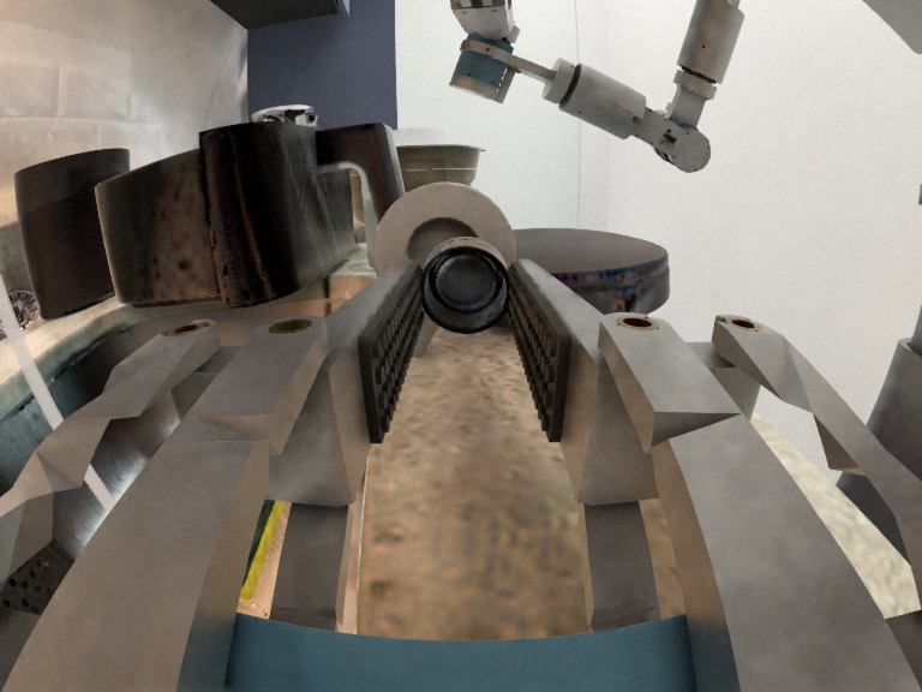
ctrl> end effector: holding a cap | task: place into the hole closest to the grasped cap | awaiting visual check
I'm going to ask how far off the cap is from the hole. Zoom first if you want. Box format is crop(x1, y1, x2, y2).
crop(370, 180, 560, 370)
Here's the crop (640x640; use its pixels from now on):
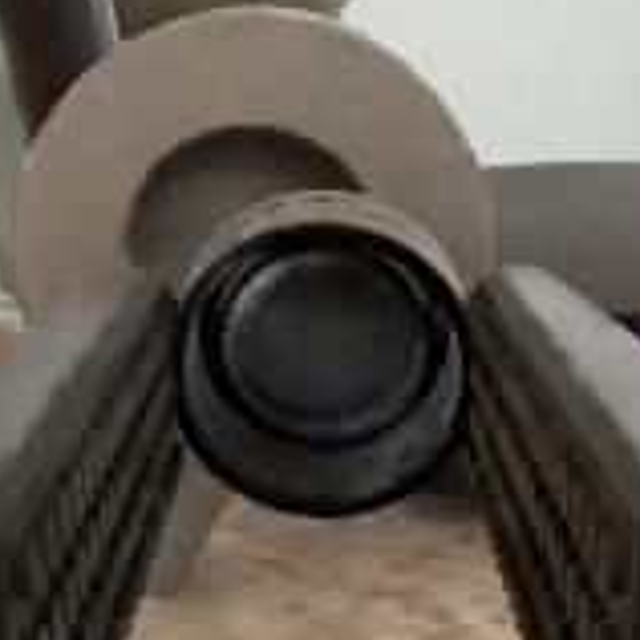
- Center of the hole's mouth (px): [250, 254]
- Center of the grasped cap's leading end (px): [323, 327]
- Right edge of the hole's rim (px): [382, 254]
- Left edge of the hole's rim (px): [118, 255]
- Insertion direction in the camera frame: [0.01, -0.42, 0.91]
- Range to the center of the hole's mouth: 16.0 cm
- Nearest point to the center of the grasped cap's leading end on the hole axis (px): [240, 298]
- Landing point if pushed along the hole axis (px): [322, 279]
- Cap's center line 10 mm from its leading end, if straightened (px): [323, 354]
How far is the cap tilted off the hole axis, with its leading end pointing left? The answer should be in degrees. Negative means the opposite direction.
0
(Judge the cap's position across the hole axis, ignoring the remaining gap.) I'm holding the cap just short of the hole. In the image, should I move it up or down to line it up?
up
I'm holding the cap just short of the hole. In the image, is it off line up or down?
down
